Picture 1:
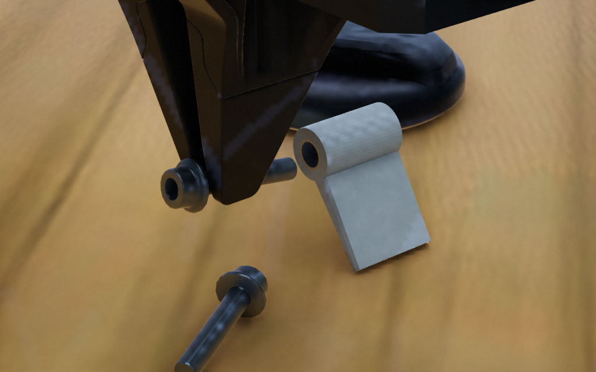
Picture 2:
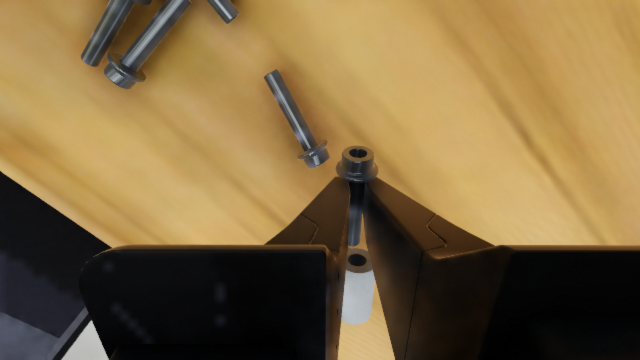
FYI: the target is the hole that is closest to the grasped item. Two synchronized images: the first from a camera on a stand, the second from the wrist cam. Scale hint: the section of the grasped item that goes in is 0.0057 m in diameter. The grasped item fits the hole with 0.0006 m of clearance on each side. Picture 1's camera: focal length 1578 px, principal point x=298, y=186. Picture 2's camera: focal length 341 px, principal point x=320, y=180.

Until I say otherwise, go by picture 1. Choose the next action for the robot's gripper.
Tilt the grasped item's back end 7 degrees toward the bottom of the picture and 6 degrees away from the viewer, pivoting on its leading end. Move the grasped item 1.6 mm toward the top of the picture and 1.8 mm away from the viewer. Then slide it straight in.
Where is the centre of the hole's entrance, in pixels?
x=310, y=154
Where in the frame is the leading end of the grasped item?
x=290, y=168
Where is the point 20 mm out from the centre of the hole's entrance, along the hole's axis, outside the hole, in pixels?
x=246, y=177
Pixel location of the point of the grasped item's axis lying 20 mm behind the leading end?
x=226, y=179
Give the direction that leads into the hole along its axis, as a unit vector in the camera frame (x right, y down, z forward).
[0.79, -0.29, 0.54]
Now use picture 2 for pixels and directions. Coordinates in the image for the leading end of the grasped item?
x=351, y=241
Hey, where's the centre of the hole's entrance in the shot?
x=357, y=260
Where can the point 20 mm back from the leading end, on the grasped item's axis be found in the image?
x=355, y=196
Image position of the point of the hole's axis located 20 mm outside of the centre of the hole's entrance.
x=361, y=213
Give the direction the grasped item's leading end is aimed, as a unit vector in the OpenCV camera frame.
[0.00, 0.82, 0.58]
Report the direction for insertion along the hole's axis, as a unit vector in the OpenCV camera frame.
[-0.02, 0.90, 0.43]
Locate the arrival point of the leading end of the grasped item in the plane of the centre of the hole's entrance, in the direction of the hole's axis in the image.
x=350, y=259
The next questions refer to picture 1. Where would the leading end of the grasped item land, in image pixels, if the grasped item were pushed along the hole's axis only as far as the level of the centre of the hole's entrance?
x=315, y=159
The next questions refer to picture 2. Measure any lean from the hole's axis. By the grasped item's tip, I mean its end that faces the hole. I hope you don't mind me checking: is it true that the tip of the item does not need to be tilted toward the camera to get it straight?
No
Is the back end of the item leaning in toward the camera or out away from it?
toward
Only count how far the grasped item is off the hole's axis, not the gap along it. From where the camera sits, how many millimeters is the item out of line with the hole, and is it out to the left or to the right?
2.4 mm, to the left
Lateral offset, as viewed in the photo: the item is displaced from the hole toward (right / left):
Left
